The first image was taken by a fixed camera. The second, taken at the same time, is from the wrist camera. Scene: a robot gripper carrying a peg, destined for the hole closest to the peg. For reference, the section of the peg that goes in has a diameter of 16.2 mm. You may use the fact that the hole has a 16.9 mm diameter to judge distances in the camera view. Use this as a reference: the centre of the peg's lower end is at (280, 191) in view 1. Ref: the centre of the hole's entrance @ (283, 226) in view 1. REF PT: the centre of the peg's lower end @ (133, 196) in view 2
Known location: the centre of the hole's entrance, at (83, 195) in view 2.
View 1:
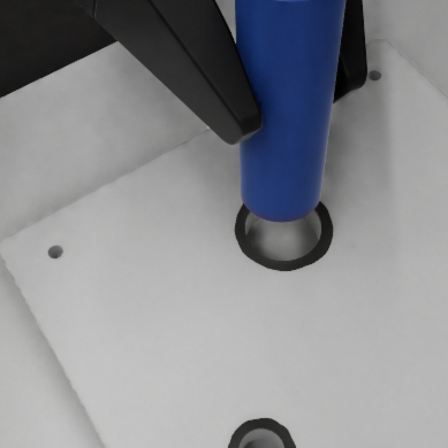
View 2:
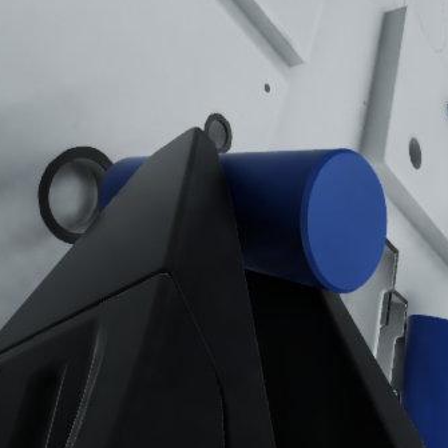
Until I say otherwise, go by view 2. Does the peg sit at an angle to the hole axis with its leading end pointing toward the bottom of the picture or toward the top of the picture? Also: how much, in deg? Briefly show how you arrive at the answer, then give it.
Leading end at (133, 196)
30 mm back along its center line: (232, 206)
If it were straight, that would be at (248, 195)
The difference has a component of 11.1 px toward the bottom of the picture
At about 6.7 px/mm, that's 11.1 / 6.7 = 1.7 mm
Its rear end leans asin(1.7 / 30) = 3° that way, so its leading end points toward the top of the picture
Answer: 3° up
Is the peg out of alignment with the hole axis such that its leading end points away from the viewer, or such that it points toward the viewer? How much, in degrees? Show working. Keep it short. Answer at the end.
Leading end at (133, 196)
30 mm back along its center line: (232, 206)
If it were straight, that would be at (248, 195)
The difference has a component of 14.7 px toward the viewer
At about 4.3 px/mm, that's 14.7 / 4.3 = 3.4 mm
Its rear end leans asin(3.4 / 30) = 7° that way, so its leading end points away from the viewer
Answer: 7° away
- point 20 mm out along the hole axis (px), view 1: (286, 176)
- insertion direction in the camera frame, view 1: [0.04, 0.47, 0.88]
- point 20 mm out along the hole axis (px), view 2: (135, 194)
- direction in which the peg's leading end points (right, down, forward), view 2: [-0.59, 0.09, 0.81]
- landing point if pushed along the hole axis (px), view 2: (90, 196)
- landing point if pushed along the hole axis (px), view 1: (278, 232)
